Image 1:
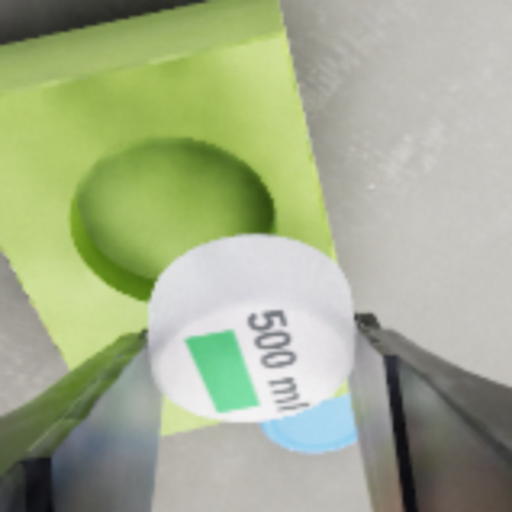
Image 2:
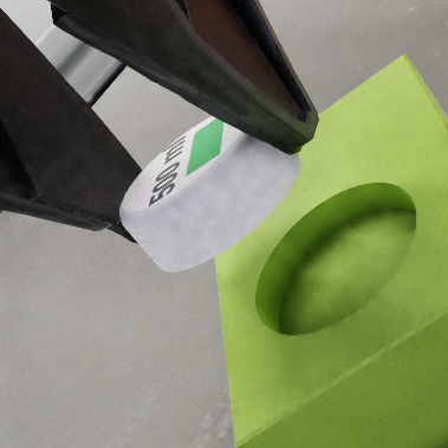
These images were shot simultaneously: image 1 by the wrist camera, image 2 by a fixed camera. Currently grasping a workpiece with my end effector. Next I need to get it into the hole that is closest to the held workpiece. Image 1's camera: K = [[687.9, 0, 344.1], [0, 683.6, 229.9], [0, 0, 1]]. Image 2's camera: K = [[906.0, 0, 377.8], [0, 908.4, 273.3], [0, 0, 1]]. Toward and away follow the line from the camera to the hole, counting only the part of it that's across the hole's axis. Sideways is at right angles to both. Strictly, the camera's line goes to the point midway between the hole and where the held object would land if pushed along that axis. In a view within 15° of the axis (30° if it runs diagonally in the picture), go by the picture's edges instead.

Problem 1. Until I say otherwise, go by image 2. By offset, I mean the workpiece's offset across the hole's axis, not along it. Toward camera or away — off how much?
11.6 mm away from the camera.
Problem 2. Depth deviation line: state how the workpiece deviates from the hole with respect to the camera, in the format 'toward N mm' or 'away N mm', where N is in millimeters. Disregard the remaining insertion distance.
away 11.6 mm
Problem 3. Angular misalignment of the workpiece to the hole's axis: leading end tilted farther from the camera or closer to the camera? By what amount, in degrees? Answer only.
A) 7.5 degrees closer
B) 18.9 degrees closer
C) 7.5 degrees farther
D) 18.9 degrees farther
A
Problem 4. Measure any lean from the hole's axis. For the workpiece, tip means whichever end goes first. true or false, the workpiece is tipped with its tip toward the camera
true
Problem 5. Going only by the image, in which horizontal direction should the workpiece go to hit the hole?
Rightward
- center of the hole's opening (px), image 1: (176, 228)
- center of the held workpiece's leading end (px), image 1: (252, 308)
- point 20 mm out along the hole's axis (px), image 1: (167, 299)
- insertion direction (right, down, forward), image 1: [-0.13, -0.55, 0.83]
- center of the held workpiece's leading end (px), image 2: (228, 208)
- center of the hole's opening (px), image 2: (333, 255)
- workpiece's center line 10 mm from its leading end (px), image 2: (193, 167)
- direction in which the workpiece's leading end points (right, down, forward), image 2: [0.54, 0.70, 0.47]
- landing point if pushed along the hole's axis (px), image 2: (278, 261)
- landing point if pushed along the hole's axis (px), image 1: (250, 254)
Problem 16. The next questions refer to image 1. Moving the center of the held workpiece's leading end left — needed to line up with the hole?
yes
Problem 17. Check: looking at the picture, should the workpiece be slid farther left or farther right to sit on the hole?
Farther left
